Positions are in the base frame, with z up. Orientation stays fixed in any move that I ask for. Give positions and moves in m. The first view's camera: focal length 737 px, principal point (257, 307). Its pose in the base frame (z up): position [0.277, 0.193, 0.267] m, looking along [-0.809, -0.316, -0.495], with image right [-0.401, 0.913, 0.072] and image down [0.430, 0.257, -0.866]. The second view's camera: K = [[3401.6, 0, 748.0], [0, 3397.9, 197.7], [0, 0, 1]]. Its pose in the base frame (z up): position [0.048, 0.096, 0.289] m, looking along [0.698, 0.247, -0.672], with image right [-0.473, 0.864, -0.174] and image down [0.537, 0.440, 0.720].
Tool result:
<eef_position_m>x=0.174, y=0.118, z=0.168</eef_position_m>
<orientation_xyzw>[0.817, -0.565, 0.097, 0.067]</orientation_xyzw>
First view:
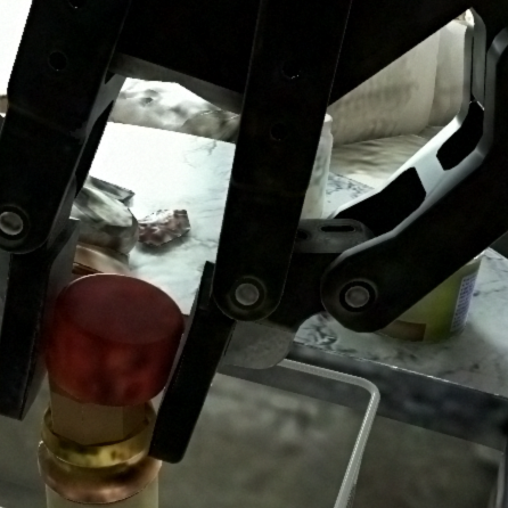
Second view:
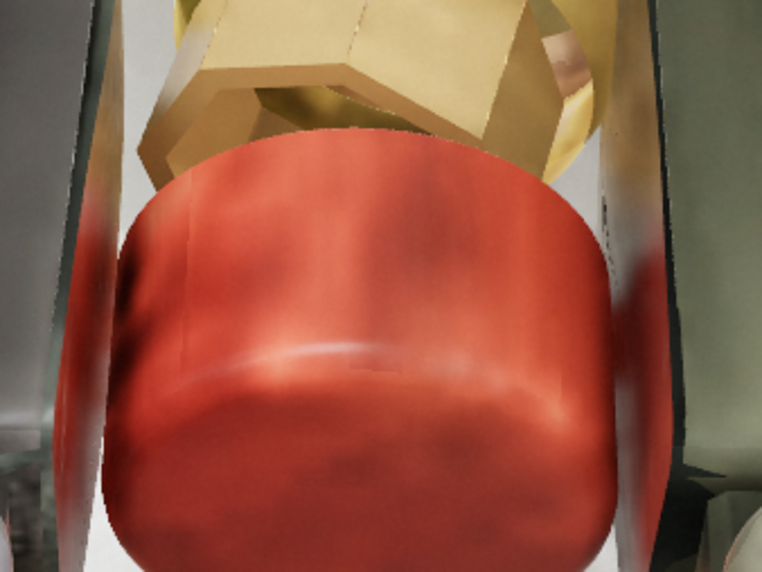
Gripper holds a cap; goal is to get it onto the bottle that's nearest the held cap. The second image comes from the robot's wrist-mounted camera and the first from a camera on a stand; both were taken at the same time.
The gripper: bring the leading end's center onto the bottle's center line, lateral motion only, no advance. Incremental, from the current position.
x=0.000, y=-0.003, z=0.000
